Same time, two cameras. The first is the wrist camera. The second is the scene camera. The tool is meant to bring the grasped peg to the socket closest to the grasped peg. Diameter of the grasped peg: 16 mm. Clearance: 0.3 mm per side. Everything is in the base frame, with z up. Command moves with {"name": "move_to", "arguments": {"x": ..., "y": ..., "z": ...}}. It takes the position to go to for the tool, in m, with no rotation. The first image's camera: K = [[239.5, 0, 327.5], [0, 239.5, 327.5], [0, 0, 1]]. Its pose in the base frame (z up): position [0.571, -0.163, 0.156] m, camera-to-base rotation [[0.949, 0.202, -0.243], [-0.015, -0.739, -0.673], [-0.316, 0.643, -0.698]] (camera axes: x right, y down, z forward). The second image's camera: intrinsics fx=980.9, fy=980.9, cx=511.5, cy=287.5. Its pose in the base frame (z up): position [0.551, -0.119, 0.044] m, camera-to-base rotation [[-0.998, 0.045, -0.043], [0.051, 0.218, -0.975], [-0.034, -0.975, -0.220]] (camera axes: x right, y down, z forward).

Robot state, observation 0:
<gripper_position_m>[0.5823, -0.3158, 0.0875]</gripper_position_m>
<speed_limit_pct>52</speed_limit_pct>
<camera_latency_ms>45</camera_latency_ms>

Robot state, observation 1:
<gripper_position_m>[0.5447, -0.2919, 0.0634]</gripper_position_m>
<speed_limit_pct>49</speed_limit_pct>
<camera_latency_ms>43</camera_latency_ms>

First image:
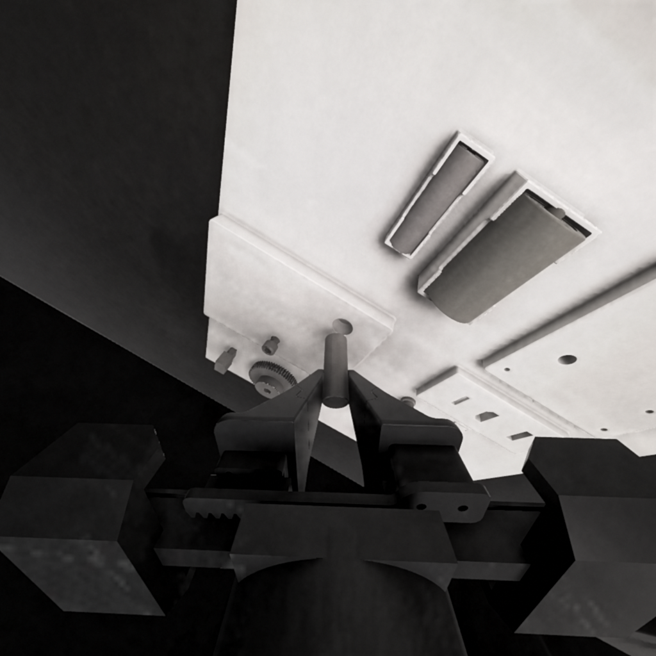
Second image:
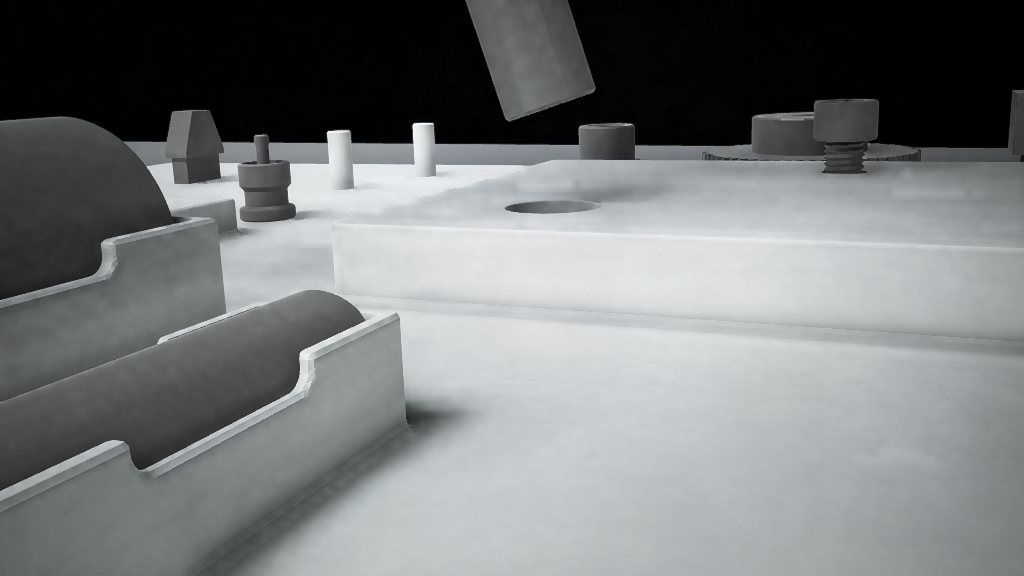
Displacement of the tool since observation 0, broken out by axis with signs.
[-0.0376, 0.0239, -0.0241]
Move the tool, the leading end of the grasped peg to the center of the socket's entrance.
{"name": "move_to", "arguments": {"x": 0.5446, "y": -0.2944, "z": 0.0461}}
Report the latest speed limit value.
49%
